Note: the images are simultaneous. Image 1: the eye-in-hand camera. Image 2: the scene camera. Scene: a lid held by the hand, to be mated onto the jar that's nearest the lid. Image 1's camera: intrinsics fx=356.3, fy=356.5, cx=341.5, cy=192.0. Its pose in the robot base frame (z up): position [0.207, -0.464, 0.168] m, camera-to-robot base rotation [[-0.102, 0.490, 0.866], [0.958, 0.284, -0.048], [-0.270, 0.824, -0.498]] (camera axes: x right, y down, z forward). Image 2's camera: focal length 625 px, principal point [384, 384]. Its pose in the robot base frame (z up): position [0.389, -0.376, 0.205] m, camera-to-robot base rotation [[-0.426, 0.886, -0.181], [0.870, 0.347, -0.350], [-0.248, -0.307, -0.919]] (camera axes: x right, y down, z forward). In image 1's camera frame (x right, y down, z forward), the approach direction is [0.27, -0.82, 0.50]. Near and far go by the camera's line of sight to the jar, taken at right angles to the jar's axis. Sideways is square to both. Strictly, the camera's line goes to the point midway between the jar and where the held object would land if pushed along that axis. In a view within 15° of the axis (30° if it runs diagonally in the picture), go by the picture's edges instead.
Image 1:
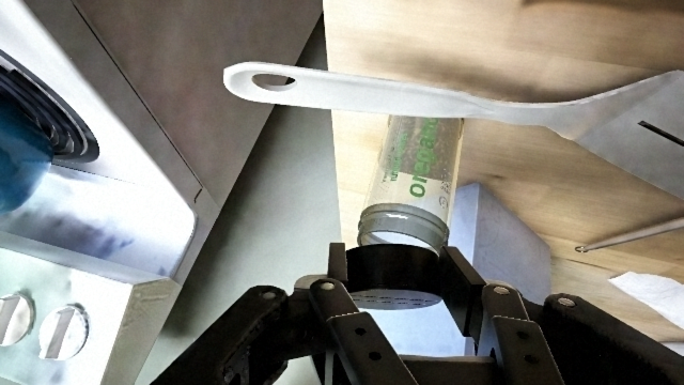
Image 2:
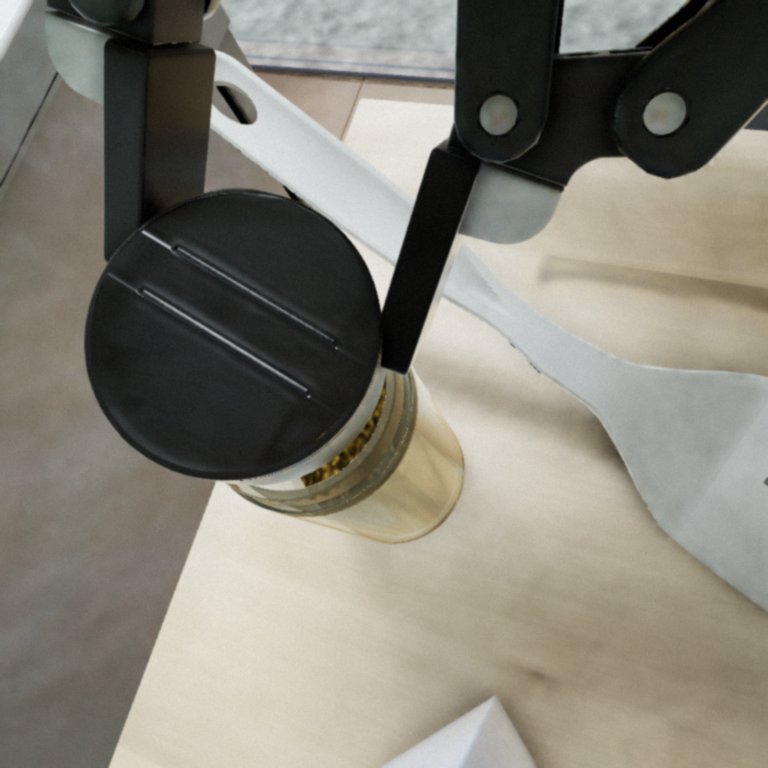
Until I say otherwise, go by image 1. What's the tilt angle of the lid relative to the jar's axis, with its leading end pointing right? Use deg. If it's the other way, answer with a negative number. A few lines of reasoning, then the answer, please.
Leading end at [387, 260]
10 mm back along its center line: [387, 280]
If it were straight, that would be at [382, 279]
The difference has a component of 5.1 px right
At about 2.12 px/mm, that's 5.1 / 2.12 = 2.4 mm
Its tail end leans asin(2.4 / 10) = 14° that way, so its leading end points left
Final answer: -14
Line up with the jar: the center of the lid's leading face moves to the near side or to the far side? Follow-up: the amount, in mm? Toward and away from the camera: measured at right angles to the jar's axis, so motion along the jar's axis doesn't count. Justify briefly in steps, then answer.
Image 1: leading end at [387, 260], jar at [398, 251]
Image 2: leading end at [259, 355], jar at [288, 389]
Let g be the gap along the axis, d the offset away from image 1's camera, and s the offset to the right in image 1
s ≈ -4.4 mm
In image 1 it looks 5.6 mm out along the axis: 0.92 g + 0.39 d + 0.01 s = 5.6
In image 2 it looks -1.8 mm across the axis (down is positive): 0.93 d - 0.36 s = -1.8
Solving: g = 7.7 mm, d = -3.6 mm
Final answer: 3.6 mm to the far side
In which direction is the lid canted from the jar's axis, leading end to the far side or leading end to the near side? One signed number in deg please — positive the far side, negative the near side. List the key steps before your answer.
If it were straight, the lid would be seen about 69° from end-on
It's seen about 73° from end-on
Its tail end leans 73 - 69 = 4° to the far side, so its leading end points to the near side
Final answer: -4
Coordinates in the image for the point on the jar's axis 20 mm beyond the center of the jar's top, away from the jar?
[390, 288]
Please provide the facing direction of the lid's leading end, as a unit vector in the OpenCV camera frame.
[0.02, -0.88, 0.47]
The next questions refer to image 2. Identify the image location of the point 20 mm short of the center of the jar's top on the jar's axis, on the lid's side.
[242, 354]
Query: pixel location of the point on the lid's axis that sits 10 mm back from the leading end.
[245, 342]
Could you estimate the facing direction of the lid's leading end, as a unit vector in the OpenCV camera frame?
[0.03, 0.18, 0.98]
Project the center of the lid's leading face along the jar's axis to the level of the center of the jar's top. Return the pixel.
[275, 368]
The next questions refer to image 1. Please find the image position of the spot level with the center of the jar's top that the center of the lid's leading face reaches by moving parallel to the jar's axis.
[390, 246]
